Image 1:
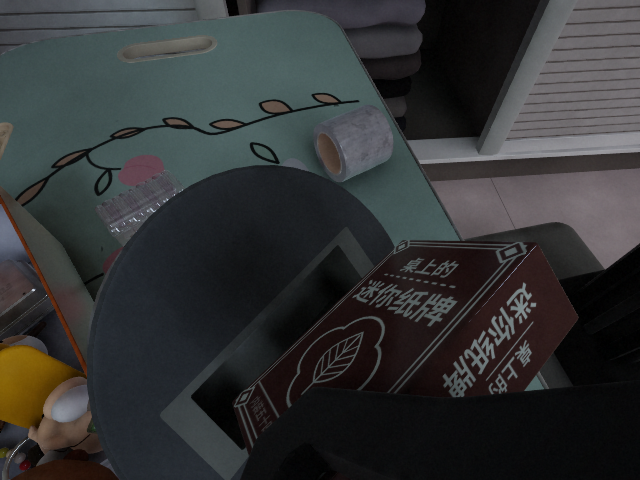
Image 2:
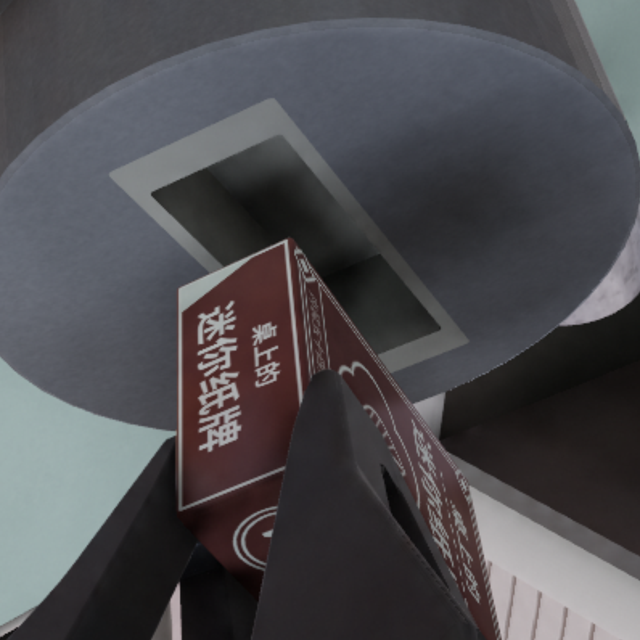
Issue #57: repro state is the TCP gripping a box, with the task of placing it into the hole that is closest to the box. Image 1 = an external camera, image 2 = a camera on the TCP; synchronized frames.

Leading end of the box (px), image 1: (345, 338)
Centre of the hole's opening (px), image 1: (296, 334)
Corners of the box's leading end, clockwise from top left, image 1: (230, 401), (402, 238), (435, 288), (279, 452)
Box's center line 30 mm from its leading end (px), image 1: (414, 381)
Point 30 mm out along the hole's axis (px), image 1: (357, 346)
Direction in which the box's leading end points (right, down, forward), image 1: [-0.37, -0.01, 0.93]
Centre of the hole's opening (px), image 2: (309, 267)
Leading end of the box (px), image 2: (331, 390)
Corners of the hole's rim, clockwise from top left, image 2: (148, 193), (281, 133), (442, 329), (331, 373)
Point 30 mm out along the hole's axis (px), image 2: (343, 431)
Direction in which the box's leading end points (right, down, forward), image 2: [-0.04, -0.61, 0.79]
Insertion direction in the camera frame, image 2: [-0.14, -0.77, 0.63]
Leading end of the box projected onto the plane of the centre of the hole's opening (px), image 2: (308, 279)
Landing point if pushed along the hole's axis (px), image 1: (304, 331)
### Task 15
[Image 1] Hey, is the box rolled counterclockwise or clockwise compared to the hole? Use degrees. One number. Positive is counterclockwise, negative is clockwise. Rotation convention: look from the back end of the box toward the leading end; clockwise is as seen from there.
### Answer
1
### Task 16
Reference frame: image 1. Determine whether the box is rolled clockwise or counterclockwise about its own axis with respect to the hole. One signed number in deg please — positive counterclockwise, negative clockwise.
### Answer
1
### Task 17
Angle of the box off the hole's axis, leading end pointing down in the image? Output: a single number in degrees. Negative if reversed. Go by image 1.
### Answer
-11
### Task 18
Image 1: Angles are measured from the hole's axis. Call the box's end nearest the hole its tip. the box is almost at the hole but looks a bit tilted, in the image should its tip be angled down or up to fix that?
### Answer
its tip should be angled down.
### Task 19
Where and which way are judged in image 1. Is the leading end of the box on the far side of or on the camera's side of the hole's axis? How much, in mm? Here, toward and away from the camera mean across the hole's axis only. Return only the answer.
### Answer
Far side, 3 mm
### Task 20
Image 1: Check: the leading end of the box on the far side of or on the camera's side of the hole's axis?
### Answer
Far side
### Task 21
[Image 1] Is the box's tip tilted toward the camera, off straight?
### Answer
No.
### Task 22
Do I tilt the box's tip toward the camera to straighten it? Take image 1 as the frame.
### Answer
Yes.
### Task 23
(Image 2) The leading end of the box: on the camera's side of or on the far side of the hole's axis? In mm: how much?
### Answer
Far side, 3 mm
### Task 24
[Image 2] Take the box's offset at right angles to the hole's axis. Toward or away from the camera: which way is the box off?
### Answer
Away from the camera
